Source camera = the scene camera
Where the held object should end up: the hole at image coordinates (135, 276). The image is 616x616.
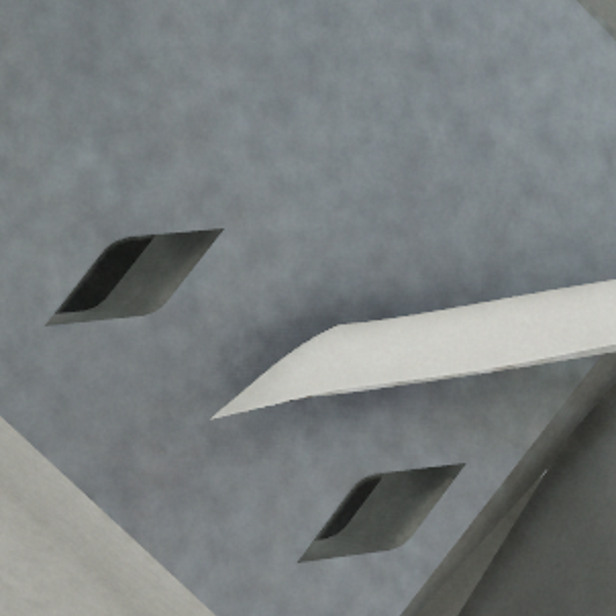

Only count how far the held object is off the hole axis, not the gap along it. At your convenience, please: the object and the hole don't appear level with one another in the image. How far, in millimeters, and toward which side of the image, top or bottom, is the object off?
Toward the bottom, 5.5 mm
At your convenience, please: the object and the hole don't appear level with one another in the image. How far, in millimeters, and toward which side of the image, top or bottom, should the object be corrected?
Toward the top, 5.5 mm
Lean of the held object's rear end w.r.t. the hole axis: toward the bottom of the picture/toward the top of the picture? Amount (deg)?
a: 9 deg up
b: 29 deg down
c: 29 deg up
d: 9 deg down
a
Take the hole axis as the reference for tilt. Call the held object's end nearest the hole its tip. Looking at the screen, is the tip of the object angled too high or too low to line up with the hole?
Too low
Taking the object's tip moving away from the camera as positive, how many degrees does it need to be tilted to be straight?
11°
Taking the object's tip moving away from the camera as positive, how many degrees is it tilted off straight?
-11°
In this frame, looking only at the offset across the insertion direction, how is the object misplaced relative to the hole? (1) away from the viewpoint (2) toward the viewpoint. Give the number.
1
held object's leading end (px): (274, 368)
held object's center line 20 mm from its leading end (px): (452, 338)
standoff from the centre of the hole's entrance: 7.0 mm
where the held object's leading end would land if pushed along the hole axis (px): (233, 364)
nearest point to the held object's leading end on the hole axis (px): (175, 278)
